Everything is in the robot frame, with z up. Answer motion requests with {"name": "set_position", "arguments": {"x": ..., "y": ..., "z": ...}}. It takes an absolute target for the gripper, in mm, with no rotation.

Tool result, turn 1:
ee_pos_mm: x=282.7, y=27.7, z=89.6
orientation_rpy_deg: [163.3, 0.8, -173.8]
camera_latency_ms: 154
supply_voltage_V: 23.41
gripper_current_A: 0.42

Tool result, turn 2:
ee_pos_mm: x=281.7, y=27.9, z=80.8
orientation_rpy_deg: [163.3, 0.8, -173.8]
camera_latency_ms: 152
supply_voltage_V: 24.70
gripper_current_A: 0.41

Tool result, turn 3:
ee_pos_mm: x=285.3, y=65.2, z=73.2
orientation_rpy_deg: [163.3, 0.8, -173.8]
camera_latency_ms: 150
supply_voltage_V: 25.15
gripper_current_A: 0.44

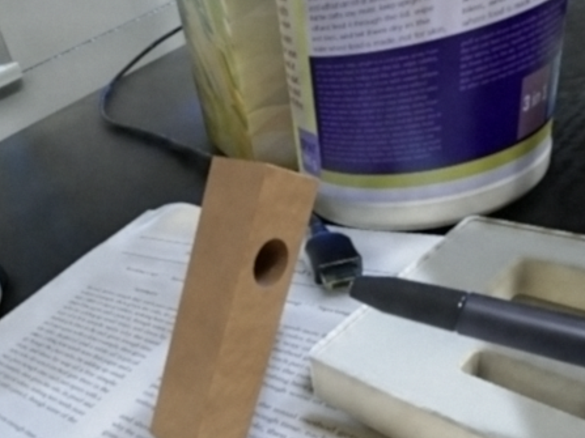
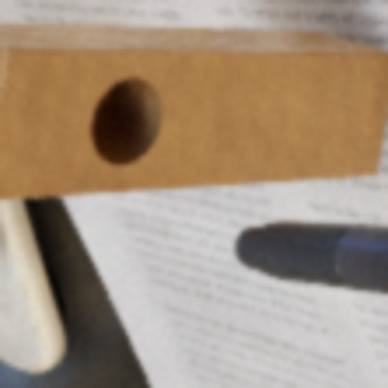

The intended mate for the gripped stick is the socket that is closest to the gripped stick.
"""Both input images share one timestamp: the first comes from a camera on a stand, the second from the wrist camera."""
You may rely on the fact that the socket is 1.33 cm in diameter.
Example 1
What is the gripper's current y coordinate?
65.2 mm

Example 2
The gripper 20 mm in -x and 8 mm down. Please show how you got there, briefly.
Now at x=285.3, y=65.2, z=73.2
Move by x=-20.0, y=0.0, z=-8.0
x: 285.3 - 20.0 = 265.3
y: 65.2 + 0.0 = 65.2
z: 73.2 - 8.0 = 65.2
Answer: {"name": "set_position", "arguments": {"x": 265.3, "y": 65.2, "z": 65.2}}
